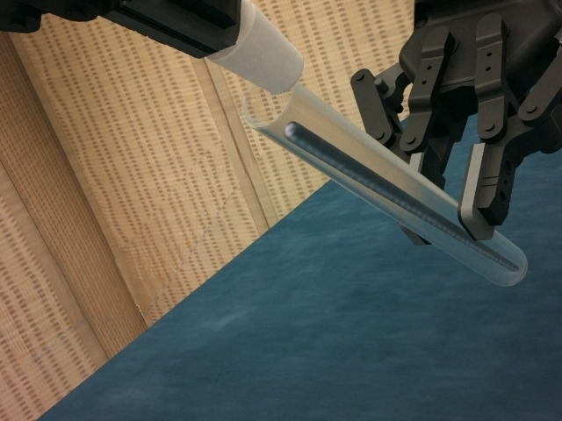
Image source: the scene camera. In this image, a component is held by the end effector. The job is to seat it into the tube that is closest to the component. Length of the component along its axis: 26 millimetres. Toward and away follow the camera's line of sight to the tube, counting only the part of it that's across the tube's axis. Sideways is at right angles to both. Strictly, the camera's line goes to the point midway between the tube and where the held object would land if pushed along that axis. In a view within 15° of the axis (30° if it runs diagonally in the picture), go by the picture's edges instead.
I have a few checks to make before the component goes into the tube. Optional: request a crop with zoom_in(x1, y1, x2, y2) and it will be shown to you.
zoom_in(190, 0, 400, 210)
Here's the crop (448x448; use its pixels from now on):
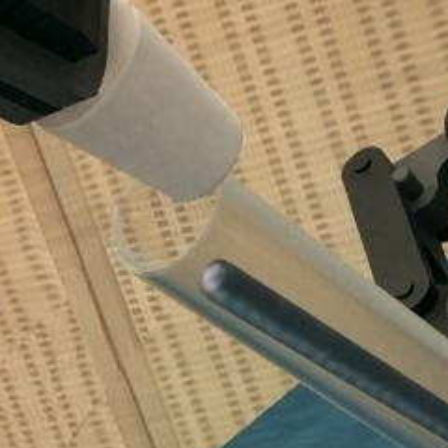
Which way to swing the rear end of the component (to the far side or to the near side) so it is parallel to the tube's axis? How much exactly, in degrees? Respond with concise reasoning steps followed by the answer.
If it were straight, the component would be seen about 47° from end-on
It's seen about 56° from end-on
Its rear end leans 56 - 47 = 9° to the far side, so its leading end points to the near side
So: near side, 9°
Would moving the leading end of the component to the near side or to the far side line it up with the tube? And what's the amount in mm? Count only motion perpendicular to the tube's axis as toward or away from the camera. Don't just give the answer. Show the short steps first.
Leading end at (206, 158), tube at (162, 210)
Gap along the axis ≈ 5.4 mm
Pushed straight in, it lands at (227, 175)
Its miss has a component of 32.1 px to the near side
Scale that way ≈ 4.57 px/mm
Offset = 32.1 / 4.57 = 7.0 mm
So: far side, 7.0 mm
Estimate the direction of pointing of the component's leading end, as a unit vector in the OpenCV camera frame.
[0.67, 0.41, 0.62]
